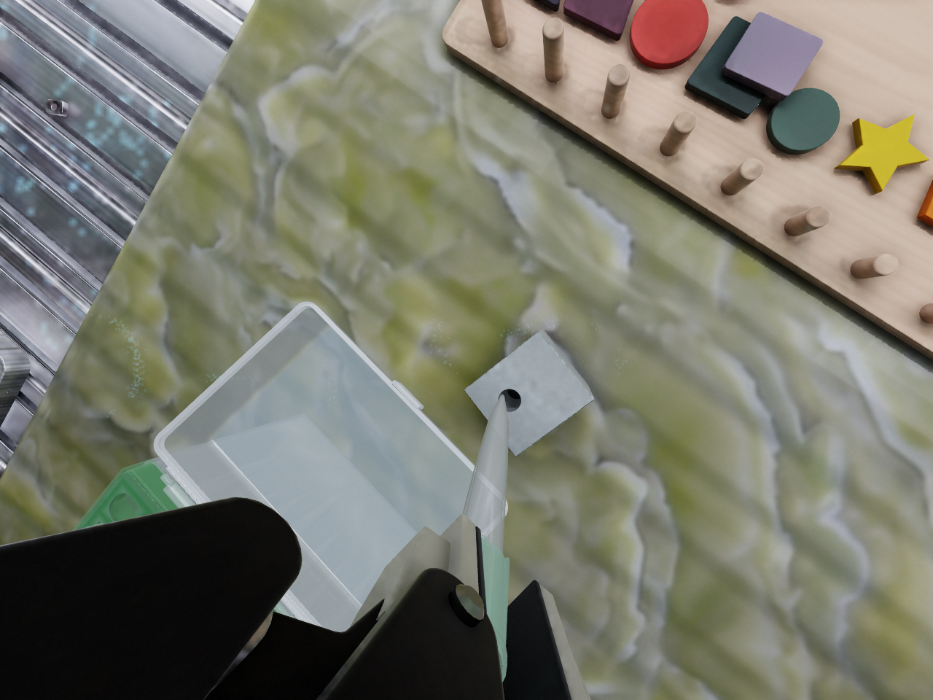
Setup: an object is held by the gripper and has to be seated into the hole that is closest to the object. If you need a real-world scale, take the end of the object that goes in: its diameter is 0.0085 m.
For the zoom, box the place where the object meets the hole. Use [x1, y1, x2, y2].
[450, 360, 550, 460]
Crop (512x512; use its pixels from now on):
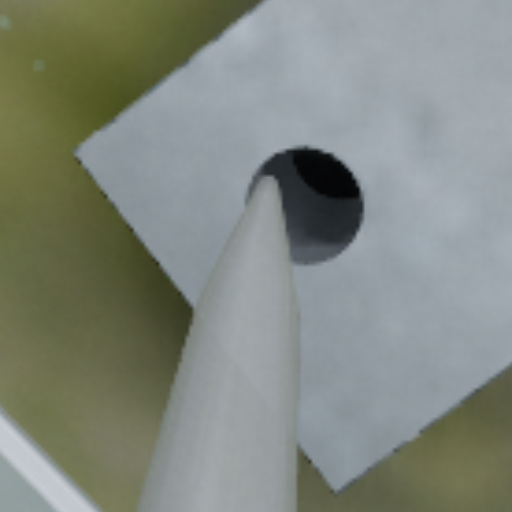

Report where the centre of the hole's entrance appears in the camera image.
(304, 206)

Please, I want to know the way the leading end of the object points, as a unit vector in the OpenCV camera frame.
[0.12, -0.19, 0.97]

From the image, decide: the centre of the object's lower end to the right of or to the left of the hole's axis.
left

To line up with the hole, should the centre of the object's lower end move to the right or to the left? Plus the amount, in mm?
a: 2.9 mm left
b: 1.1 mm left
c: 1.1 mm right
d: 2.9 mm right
d

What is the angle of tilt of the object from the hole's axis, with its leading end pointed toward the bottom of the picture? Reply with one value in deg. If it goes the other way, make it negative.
-7.4

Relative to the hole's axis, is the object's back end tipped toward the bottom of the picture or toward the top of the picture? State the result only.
down

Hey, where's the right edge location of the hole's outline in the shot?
(363, 208)

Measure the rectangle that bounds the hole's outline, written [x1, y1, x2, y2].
[245, 146, 363, 265]

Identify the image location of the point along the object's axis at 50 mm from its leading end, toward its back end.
(238, 378)

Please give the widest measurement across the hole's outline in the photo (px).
120 px

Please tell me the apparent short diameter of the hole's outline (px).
115 px

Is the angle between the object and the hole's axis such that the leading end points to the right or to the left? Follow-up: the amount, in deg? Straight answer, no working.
left, 4.7°

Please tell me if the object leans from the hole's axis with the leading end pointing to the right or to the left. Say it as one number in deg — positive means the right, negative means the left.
-4.7

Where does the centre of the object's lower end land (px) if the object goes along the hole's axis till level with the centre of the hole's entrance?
(275, 177)

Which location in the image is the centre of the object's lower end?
(268, 185)

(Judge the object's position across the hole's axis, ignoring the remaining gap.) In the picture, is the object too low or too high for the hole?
It's too high in the picture.

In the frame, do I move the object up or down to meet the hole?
down
